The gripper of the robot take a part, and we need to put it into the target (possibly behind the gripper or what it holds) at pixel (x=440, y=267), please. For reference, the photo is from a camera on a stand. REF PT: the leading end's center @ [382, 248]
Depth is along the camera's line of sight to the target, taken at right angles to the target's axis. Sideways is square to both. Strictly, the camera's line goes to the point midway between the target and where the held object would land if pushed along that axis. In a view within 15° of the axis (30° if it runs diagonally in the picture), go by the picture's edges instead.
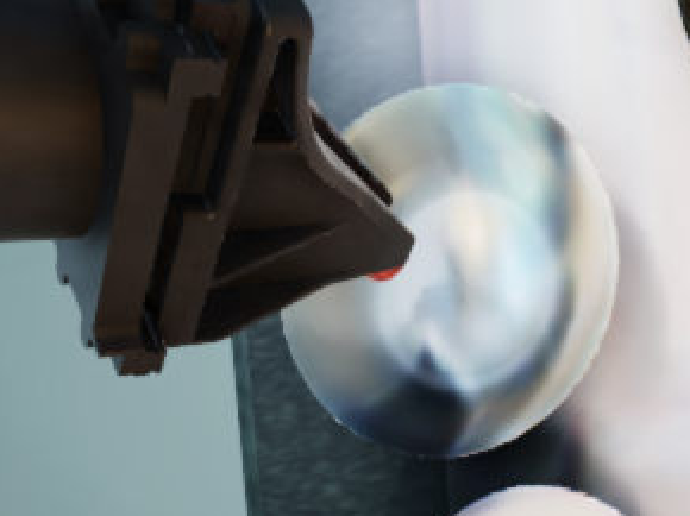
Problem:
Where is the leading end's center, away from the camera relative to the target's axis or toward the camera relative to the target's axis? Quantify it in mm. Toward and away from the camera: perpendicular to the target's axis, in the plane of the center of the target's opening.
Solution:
18.7 mm away
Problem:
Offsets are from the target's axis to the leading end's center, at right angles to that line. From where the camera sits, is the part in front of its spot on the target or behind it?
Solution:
behind
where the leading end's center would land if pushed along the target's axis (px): [386, 251]
